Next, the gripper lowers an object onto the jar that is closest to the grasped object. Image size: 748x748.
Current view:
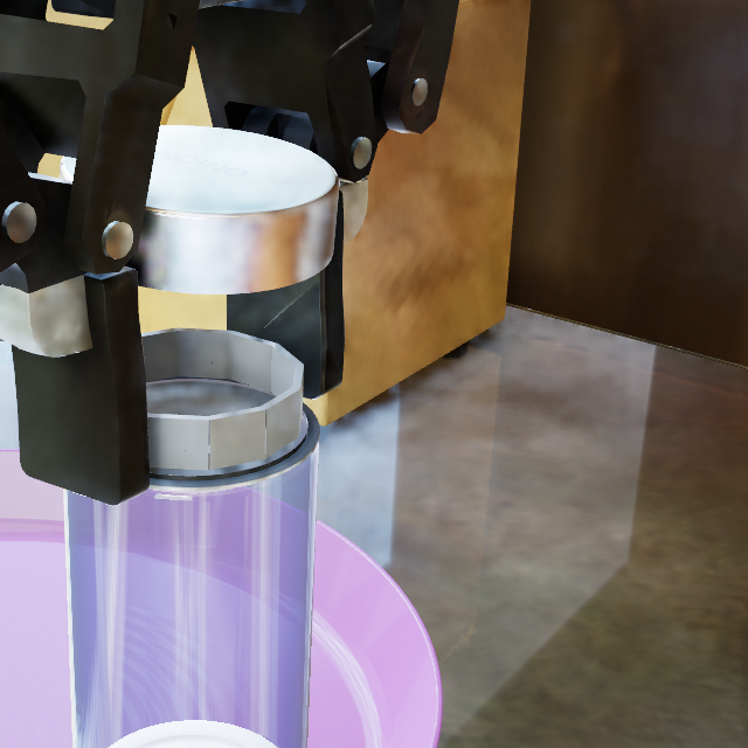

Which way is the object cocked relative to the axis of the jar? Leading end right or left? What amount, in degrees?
Left, 3°
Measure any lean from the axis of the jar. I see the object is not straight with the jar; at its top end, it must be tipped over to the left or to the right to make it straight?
It must be tipped to the left.
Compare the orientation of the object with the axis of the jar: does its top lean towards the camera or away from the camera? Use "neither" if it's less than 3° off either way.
neither
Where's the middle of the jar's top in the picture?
(192, 370)
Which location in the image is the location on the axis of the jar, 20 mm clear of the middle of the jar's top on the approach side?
(192, 256)
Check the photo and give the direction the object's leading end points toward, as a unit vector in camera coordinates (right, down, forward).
[-0.10, 0.90, 0.43]
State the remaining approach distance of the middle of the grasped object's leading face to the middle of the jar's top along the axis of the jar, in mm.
22.7 mm
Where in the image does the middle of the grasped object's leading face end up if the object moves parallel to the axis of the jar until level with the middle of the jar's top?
(196, 371)
